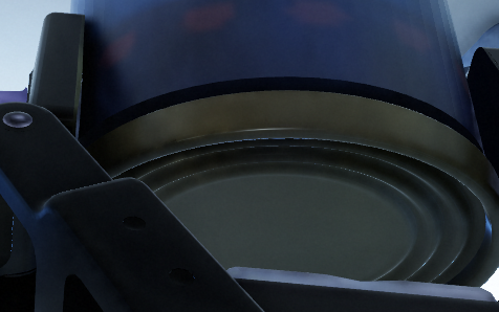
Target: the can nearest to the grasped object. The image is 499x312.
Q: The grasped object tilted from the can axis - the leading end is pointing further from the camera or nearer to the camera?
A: Further

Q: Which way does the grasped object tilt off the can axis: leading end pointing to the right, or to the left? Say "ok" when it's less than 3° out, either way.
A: ok

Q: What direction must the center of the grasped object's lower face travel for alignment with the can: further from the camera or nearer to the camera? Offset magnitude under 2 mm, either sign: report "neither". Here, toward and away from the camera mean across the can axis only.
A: neither

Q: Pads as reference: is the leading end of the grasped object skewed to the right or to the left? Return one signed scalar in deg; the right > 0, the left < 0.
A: 0

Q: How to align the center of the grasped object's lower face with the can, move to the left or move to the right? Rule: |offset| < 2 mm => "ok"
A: ok

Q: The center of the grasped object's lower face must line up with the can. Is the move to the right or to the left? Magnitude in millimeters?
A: 0.4 mm left
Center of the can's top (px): (264, 198)
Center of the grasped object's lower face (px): (268, 223)
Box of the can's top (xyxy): [56, 80, 484, 279]
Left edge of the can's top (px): (60, 206)
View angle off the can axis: 63°
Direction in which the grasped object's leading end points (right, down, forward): [0.06, -0.77, 0.64]
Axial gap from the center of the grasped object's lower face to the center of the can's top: 4.6 mm
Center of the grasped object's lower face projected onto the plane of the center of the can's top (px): (267, 198)
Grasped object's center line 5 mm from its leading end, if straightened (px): (270, 250)
